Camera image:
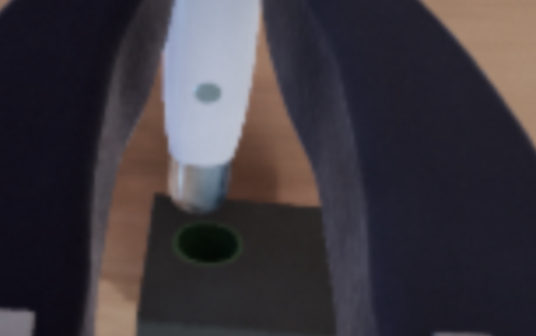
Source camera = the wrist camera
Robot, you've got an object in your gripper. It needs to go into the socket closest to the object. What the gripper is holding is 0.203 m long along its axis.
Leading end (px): [197, 208]
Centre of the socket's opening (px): [207, 243]
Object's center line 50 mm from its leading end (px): [211, 21]
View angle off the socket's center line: 41°
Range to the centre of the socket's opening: 20.5 cm
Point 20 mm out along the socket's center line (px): [213, 180]
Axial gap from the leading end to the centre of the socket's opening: 11.1 mm
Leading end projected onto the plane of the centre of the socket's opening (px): [194, 242]

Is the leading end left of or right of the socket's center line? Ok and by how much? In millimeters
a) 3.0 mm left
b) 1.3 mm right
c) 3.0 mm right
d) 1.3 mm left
a

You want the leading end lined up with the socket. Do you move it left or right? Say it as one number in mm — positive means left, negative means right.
-3.0

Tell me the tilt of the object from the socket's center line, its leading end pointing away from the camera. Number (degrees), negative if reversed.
1
